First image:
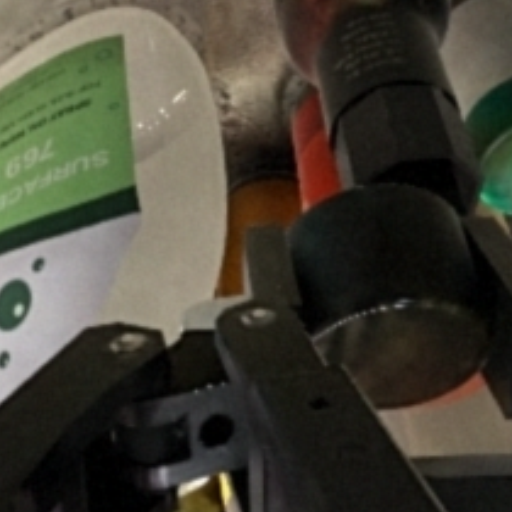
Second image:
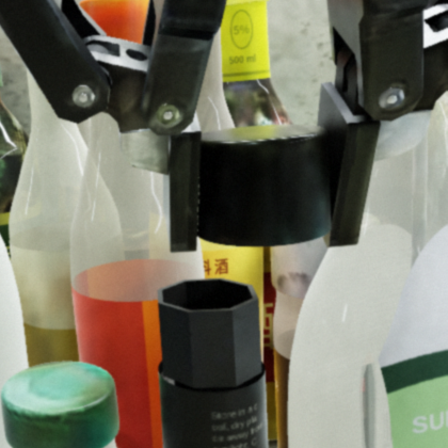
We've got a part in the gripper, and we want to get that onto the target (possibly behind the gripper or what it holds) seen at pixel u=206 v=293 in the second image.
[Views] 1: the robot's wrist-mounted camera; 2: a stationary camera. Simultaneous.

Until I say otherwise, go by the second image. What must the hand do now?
Move the part 15.1 mm left and 7.3 mm farther from the camera. Then guide it straight on.
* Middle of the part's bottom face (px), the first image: (368, 247)
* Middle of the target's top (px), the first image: (415, 201)
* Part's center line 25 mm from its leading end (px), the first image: (393, 359)
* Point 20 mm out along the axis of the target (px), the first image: (436, 274)
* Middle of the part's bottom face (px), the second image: (260, 229)
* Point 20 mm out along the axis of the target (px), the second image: (202, 225)
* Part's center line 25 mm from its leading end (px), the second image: (256, 134)
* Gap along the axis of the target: 20.1 mm
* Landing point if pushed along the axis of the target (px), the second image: (263, 302)
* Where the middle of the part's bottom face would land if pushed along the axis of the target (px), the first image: (352, 173)

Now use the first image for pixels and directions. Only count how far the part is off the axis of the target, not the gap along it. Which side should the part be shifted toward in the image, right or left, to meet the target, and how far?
Right, 10.9 mm

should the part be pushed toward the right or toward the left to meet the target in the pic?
toward the right
